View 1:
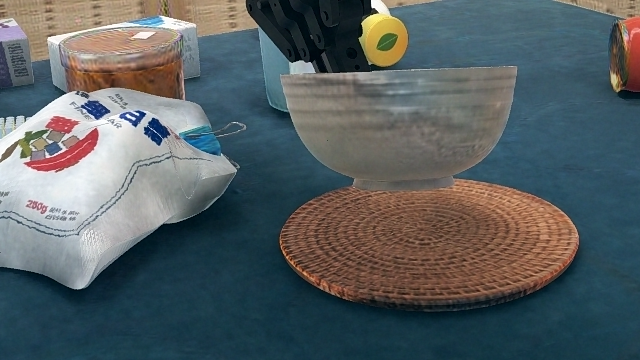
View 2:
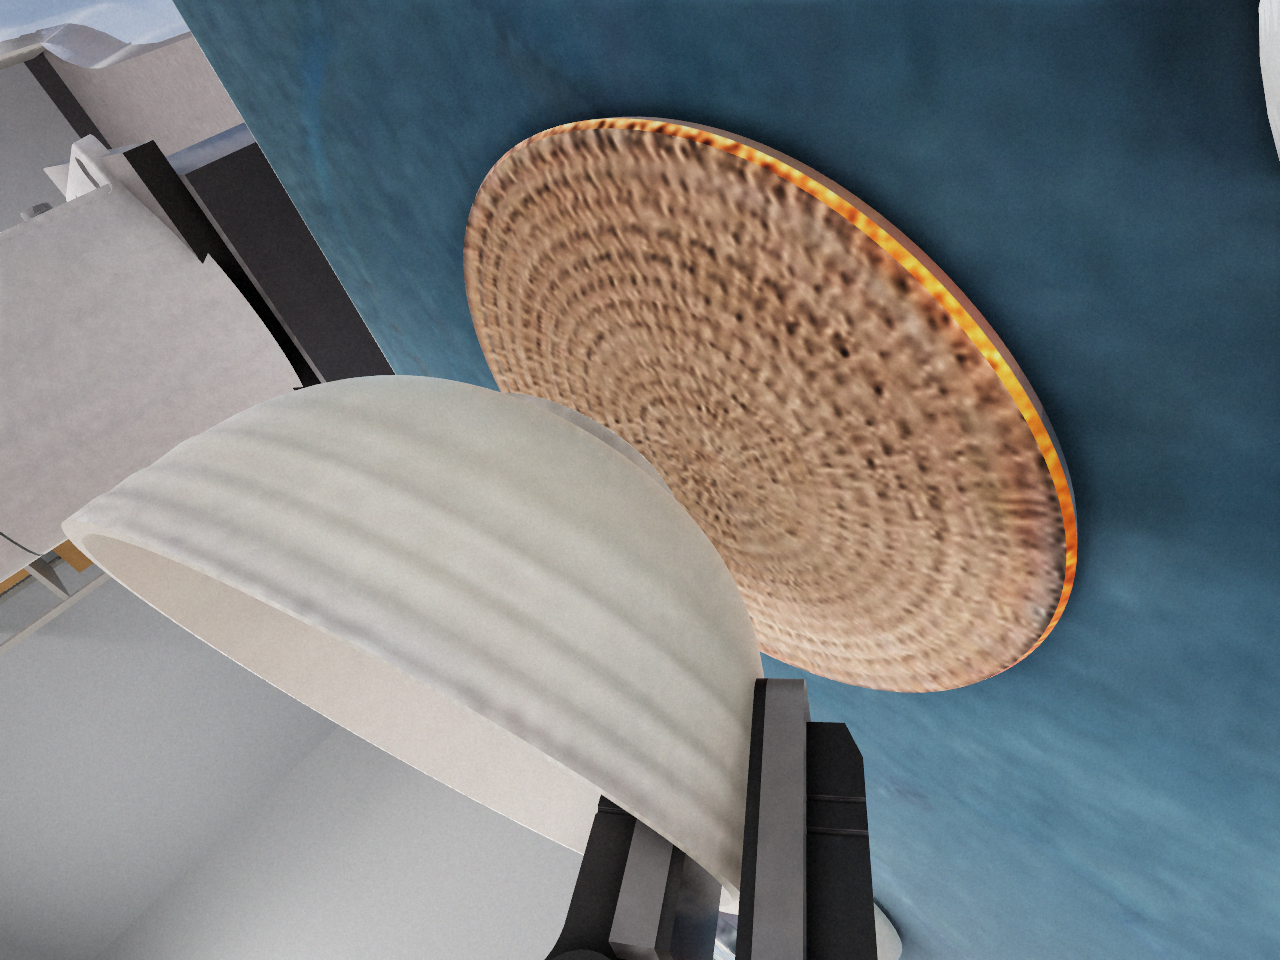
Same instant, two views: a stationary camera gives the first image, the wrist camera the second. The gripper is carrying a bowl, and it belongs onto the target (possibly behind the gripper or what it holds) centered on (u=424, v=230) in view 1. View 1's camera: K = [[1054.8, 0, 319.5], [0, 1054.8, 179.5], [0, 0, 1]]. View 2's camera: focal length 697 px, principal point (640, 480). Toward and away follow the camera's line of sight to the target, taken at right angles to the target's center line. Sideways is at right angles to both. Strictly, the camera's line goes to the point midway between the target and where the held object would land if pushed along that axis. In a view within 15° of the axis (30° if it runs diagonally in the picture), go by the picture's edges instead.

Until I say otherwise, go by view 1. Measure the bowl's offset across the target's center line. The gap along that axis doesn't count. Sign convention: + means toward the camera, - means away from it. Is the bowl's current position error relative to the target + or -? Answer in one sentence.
The error is +.
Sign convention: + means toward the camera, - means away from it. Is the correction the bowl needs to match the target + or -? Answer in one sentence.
The correction is -.
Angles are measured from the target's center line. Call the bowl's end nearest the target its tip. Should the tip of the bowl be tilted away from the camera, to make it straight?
Yes
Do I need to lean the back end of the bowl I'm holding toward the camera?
Yes.
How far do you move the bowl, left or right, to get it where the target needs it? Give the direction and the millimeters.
10 mm right
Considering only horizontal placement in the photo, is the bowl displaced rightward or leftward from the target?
It's displaced leftward.
